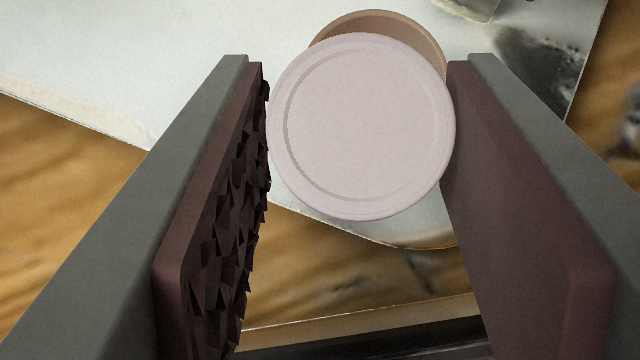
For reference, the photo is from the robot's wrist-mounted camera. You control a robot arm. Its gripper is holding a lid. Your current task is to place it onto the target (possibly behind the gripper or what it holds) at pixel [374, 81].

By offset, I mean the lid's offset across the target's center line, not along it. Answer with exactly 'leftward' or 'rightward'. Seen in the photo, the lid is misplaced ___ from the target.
leftward

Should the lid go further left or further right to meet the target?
right

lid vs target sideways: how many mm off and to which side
3 mm, left

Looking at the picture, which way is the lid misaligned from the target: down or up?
Down

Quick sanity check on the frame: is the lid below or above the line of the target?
Below

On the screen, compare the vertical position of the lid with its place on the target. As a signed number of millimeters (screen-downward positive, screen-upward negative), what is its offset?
+8 mm
